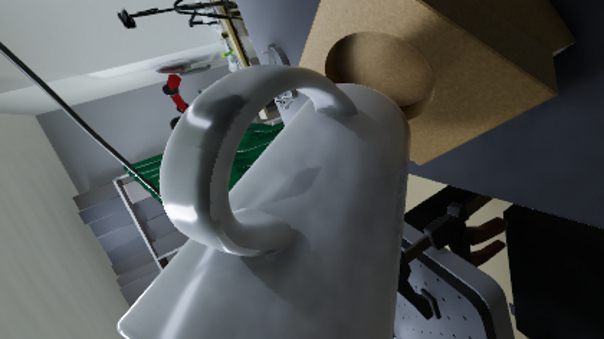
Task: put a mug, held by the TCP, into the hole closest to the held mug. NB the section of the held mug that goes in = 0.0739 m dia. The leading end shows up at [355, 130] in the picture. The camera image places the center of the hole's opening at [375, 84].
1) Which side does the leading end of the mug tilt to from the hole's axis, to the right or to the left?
Left

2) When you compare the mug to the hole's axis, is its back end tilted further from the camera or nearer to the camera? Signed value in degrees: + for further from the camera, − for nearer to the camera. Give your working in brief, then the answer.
If it were straight, the mug would be seen about 54° from end-on
It's seen about 44° from end-on
Its back end leans 54 - 44 = 10° nearer to the camera, so its leading end points further from the camera
Answer: -10

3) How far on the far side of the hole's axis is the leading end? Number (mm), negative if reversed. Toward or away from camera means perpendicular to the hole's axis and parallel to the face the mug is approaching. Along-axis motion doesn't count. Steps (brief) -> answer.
Leading end at [355, 130], hole at [375, 84]
Gap along the axis ≈ 29.7 mm
Pushed straight in, it lands at [369, 99]
Its miss has a component of 16.9 px further from the camera
Scale that way ≈ 1.04 px/mm
Offset = 16.9 / 1.04 = 16.2 mm
Answer: 16.2

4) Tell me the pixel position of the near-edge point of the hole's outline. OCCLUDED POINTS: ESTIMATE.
[397, 37]

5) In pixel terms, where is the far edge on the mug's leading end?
[340, 160]

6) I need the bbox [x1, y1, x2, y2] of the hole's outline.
[325, 31, 434, 123]

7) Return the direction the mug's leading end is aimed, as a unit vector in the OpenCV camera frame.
[0.32, -0.64, 0.70]

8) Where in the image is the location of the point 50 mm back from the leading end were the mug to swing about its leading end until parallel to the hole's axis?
[323, 197]

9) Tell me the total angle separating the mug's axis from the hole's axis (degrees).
11°
